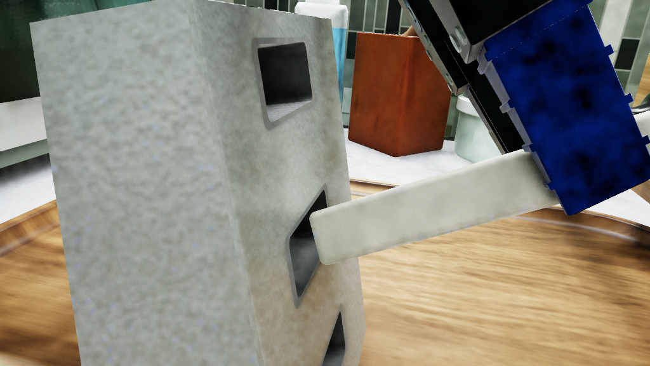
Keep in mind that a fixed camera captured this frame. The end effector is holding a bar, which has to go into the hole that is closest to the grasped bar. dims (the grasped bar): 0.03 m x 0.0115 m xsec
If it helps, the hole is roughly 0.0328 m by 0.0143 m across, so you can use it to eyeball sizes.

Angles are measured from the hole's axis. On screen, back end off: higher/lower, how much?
Higher, 14°
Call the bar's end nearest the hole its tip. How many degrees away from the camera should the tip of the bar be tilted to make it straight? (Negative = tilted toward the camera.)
-3°
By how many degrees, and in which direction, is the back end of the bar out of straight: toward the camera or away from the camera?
3°, toward the camera
